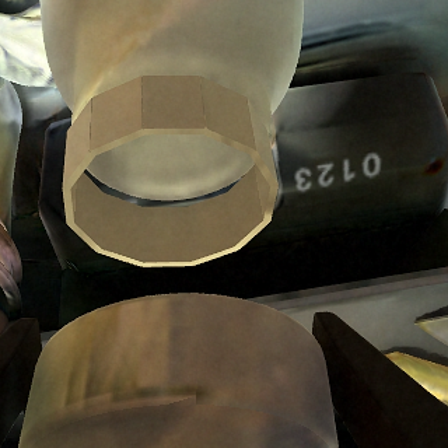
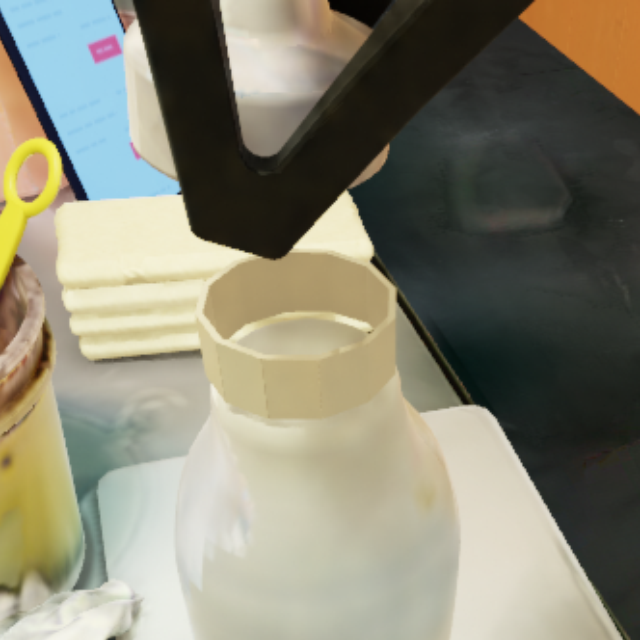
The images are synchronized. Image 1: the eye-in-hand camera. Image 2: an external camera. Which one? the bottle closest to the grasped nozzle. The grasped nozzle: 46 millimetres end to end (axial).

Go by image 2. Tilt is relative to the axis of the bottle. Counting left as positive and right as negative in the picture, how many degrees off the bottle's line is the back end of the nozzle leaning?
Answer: -5°
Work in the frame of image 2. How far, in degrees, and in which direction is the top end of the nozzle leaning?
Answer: 5° to the right
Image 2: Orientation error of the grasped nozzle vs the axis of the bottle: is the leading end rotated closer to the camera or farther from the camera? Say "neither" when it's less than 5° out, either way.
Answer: neither
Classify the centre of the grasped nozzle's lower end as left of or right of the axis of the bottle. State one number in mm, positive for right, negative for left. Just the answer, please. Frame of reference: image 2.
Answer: -3.9
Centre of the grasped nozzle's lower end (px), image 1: (179, 370)
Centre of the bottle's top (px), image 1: (170, 205)
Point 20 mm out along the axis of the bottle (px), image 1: (175, 300)
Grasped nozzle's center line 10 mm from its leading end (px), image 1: (181, 431)
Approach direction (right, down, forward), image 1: [-0.04, -0.73, 0.69]
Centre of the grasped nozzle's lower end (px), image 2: (261, 145)
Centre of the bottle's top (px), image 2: (297, 300)
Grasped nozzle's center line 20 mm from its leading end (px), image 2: (260, 17)
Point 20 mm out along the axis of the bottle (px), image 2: (289, 202)
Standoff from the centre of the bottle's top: 30.3 mm
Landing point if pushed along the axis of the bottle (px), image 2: (277, 300)
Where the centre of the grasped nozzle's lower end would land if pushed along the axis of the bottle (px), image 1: (170, 218)
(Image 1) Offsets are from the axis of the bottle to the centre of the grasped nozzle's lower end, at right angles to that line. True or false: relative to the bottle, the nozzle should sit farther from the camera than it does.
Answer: False
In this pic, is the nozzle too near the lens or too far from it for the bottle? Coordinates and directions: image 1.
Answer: Too far
